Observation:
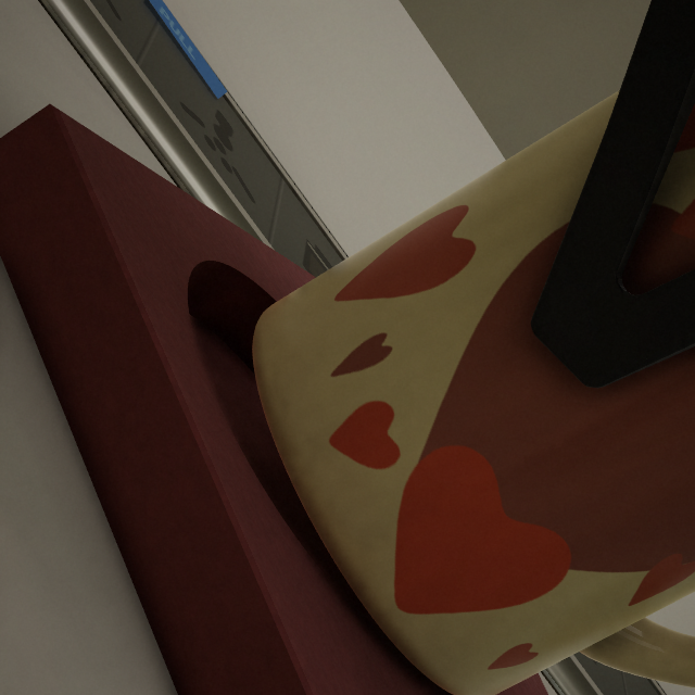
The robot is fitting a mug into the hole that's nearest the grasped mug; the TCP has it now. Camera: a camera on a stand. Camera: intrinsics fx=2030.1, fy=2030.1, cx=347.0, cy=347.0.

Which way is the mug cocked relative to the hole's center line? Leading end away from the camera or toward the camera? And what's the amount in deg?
0.8° toward
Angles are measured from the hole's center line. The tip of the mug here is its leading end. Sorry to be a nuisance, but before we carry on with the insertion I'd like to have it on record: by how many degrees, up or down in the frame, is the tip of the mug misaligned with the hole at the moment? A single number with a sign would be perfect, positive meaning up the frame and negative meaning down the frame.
+1.6°
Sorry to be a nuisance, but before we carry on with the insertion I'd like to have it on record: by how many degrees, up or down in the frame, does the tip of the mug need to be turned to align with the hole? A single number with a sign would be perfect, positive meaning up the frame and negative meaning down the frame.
-1.6°
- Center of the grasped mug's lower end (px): [368, 506]
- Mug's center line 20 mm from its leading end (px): [463, 452]
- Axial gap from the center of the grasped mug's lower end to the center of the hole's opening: 1.9 mm
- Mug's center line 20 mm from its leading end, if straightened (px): [461, 450]
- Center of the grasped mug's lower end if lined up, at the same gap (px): [331, 446]
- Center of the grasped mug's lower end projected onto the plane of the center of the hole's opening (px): [359, 511]
